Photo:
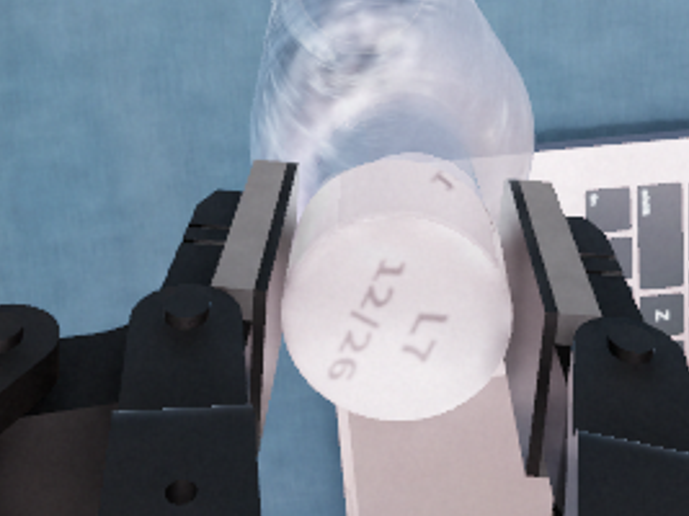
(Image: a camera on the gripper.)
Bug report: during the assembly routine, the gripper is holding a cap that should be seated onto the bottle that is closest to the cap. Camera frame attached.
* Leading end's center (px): (396, 257)
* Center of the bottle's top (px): (409, 226)
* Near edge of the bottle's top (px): (398, 152)
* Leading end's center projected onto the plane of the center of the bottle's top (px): (391, 222)
